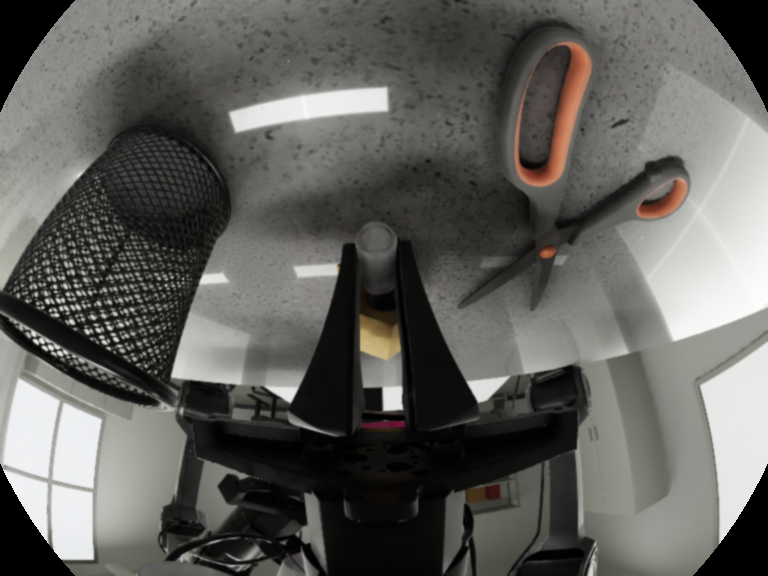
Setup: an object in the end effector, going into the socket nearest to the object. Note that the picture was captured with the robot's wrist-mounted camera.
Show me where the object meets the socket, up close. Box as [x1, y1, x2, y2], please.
[290, 170, 440, 320]
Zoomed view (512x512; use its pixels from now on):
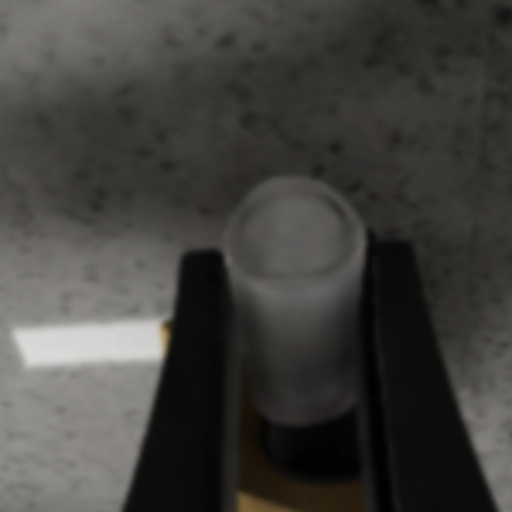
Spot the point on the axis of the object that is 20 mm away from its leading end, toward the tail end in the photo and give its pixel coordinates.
(298, 298)
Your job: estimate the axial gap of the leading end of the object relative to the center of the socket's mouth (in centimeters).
0.8
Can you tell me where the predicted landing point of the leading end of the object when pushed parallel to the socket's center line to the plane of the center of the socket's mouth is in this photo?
(302, 412)
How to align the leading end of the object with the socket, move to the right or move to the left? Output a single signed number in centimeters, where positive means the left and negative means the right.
-0.4
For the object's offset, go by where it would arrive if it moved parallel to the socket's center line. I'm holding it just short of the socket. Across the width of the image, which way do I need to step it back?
To the right.
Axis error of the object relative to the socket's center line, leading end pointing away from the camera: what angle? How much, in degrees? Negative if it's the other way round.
8
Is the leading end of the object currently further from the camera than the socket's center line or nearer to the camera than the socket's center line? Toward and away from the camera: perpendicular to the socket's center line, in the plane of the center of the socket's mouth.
further
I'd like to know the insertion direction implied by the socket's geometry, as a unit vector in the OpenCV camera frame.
[-0.06, 0.58, 0.81]
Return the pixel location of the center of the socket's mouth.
(330, 427)
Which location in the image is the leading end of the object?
(304, 379)
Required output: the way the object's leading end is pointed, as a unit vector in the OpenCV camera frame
[0.02, 0.47, 0.88]
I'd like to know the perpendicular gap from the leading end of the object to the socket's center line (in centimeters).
0.5
